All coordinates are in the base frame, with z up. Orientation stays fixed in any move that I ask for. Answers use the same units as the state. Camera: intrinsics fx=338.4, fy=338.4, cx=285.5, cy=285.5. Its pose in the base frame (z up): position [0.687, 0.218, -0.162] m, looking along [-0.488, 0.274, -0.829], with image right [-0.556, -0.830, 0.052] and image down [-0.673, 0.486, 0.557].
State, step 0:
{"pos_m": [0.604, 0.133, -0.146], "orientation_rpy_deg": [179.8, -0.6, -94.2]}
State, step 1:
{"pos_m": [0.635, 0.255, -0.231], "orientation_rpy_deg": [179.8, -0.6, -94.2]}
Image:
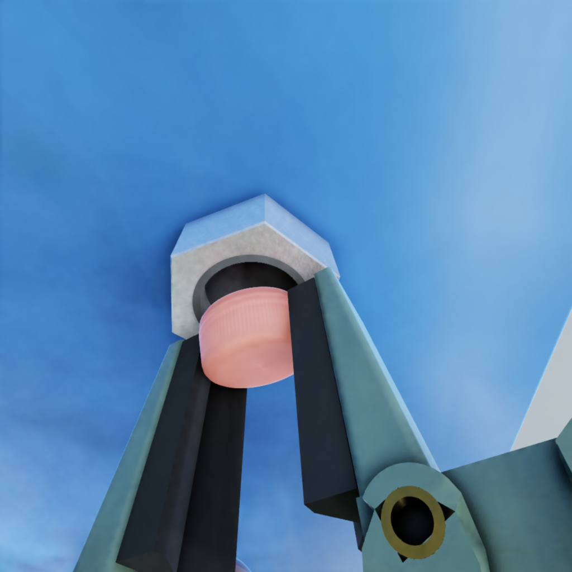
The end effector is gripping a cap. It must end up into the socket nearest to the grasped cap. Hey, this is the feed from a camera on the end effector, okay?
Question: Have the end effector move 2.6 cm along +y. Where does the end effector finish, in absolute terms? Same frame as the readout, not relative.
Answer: [0.635, 0.281, -0.231]
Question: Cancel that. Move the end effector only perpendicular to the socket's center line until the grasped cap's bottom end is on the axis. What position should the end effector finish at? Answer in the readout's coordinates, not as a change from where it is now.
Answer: [0.633, 0.256, -0.231]
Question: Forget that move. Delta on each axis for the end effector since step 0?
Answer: [0.031, 0.122, -0.085]
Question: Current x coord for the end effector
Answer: 0.635
